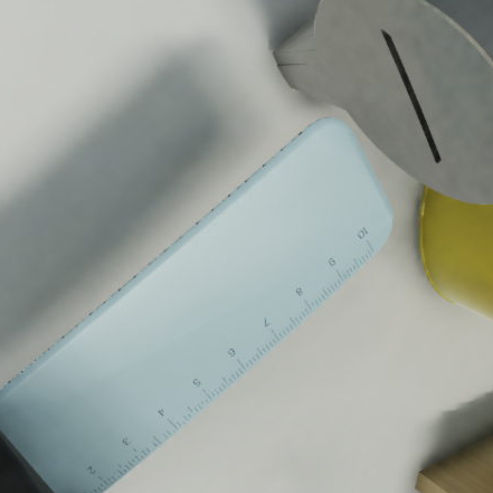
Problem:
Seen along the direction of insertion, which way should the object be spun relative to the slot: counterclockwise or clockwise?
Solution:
It should be spun clockwise.

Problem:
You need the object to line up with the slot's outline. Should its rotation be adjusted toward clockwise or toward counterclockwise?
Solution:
It should be adjusted toward clockwise.

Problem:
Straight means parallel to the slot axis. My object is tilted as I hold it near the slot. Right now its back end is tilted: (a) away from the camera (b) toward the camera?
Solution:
a

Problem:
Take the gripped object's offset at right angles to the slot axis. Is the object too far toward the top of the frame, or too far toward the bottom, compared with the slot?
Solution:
Too far toward the bottom

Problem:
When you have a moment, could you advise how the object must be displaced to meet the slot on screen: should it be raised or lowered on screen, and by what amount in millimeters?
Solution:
Raised, 4.4 mm

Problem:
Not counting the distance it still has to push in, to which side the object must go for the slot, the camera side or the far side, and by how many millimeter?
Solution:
To the camera side, 4.0 mm.

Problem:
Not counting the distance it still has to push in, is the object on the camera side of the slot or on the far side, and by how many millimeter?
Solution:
On the far side, 4.0 mm.
